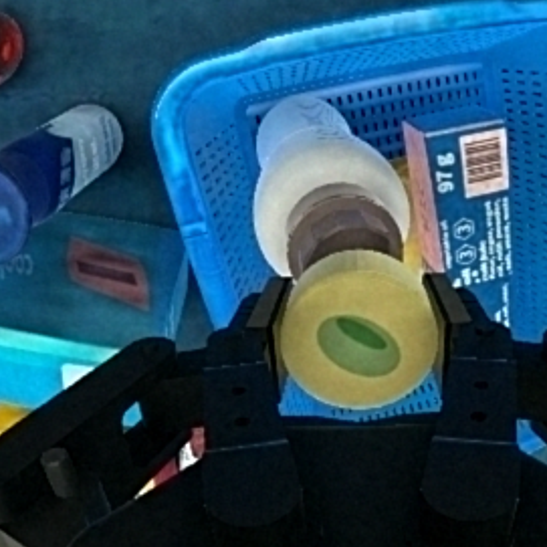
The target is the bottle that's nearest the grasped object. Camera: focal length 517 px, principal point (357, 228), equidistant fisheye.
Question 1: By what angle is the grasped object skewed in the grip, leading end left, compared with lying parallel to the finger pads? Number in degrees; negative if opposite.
0
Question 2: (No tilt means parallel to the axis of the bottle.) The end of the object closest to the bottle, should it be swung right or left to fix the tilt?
It should be swung left.
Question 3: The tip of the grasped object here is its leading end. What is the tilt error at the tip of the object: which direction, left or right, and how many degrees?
Right, 8°
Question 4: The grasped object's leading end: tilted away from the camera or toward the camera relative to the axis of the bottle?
Away
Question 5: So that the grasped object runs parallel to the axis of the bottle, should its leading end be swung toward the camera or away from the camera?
Toward
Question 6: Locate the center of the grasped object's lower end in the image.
(358, 315)
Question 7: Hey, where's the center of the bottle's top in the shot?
(353, 272)
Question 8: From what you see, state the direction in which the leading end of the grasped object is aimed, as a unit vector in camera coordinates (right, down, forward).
[-0.01, -0.28, 0.96]
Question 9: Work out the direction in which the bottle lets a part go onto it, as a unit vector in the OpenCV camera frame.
[-0.18, -0.35, 0.92]
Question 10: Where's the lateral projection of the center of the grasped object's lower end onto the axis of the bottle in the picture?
(370, 313)
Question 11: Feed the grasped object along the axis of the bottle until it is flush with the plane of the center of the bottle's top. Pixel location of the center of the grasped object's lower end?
(343, 273)
